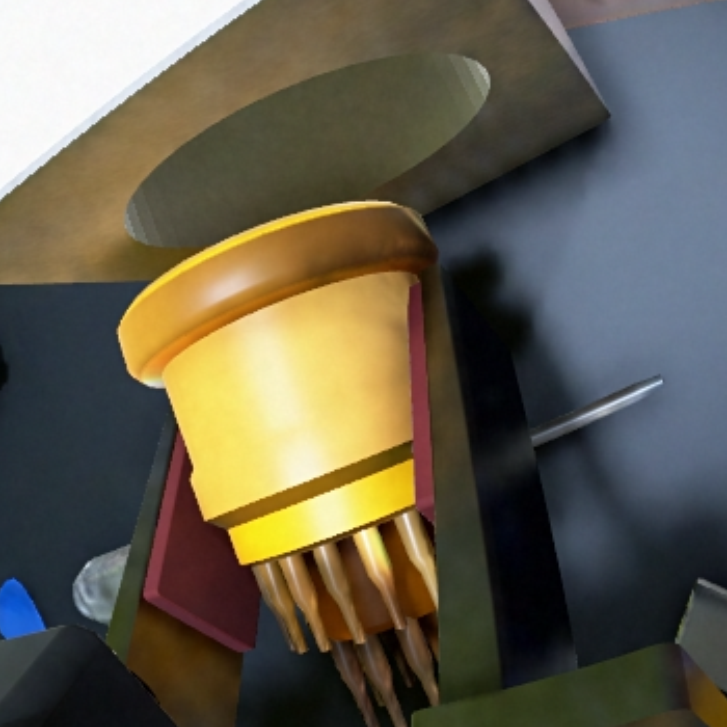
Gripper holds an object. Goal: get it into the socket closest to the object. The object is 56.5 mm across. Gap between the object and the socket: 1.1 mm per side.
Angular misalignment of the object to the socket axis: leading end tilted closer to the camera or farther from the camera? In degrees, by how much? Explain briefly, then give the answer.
If it were straight, the object would be seen about 78° from end-on
It's seen about 74° from end-on
Its rear end leans 78 - 74 = 4° closer to the camera, so its leading end points farther from the camera
Final answer: 4 degrees farther
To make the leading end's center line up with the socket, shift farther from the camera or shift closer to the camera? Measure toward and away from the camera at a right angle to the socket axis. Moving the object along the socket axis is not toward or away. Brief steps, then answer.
Leading end at (269, 275), socket at (312, 163)
Gap along the axis ≈ 8.9 mm
Pushed straight in, it lands at (251, 229)
Its miss has a component of 38.6 px farther from the camera
Scale that way ≈ 1.78 px/mm
Offset = 38.6 / 1.78 = 21.7 mm
Final answer: Closer
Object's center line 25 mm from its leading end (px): (322, 409)
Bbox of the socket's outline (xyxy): [124, 52, 489, 247]
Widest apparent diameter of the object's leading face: 318 px
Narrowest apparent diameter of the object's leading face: 90 px
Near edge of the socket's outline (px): (293, 84)
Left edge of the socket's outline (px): (132, 237)
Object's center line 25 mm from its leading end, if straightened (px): (323, 409)
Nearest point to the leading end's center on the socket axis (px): (334, 215)
